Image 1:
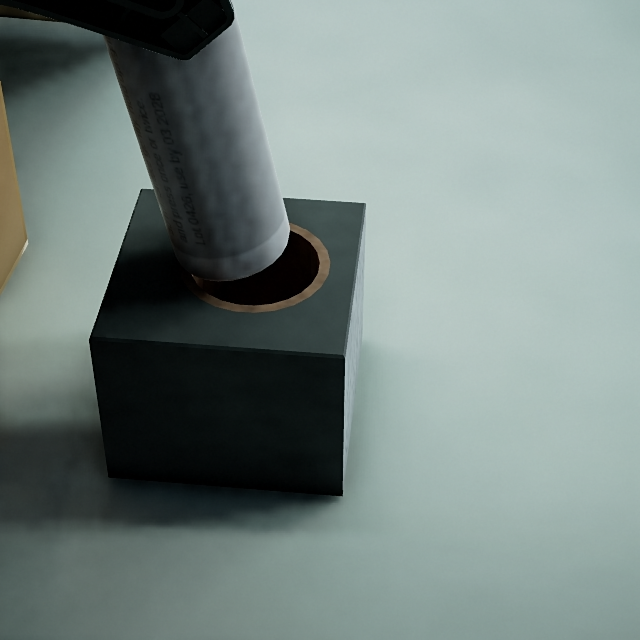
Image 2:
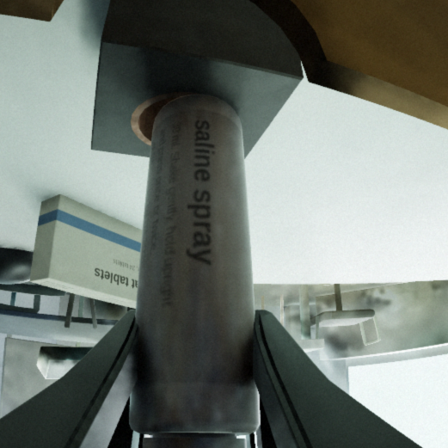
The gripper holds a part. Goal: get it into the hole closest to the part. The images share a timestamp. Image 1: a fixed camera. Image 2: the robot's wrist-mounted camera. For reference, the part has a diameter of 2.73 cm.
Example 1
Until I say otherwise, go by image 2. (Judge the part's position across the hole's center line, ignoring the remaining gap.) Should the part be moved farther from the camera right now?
Yes
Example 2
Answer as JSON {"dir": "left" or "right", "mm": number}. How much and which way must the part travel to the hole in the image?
{"dir": "left", "mm": 4}
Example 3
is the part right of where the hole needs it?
yes
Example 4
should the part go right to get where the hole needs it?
no
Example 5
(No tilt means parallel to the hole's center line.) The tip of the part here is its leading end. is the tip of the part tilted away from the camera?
yes
